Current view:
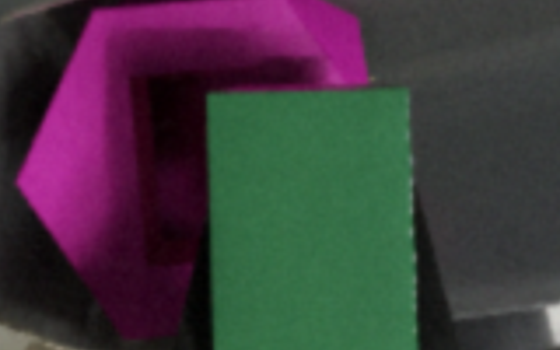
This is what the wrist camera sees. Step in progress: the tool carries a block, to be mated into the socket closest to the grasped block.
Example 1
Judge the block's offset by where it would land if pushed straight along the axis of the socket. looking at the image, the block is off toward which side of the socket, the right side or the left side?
the right side

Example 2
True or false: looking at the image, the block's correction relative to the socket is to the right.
False

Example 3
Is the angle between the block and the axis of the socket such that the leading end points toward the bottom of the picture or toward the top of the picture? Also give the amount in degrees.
down, 1°

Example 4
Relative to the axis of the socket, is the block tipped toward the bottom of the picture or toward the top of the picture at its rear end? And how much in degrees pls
up, 1°

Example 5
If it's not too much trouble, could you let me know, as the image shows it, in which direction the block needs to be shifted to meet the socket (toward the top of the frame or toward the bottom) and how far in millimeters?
Toward the top of the frame, 1.5 mm

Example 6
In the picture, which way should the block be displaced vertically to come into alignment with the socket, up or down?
Up

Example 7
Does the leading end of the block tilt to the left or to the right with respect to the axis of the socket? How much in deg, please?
right, 3°

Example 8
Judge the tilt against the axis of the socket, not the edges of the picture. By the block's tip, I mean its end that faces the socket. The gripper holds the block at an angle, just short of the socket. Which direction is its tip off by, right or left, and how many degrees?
Right, 3 degrees

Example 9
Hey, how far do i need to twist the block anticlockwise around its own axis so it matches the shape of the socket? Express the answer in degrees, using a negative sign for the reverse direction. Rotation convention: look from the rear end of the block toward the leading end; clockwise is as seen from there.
4

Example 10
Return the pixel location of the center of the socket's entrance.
[202, 166]

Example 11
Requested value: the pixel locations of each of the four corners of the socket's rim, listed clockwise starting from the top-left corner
[128, 76], [258, 64], [277, 257], [146, 267]

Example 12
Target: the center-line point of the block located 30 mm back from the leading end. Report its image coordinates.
[311, 230]

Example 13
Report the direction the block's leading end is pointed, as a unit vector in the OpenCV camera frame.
[0.13, 0.03, 0.99]

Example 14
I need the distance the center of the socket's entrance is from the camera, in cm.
16.1 cm

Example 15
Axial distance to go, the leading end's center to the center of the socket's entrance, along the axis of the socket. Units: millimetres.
Can't tell exactly from nearly end-on: probably 9 to 26 mm. A side view would settle it.

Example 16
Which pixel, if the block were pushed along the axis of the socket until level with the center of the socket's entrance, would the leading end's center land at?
[310, 174]
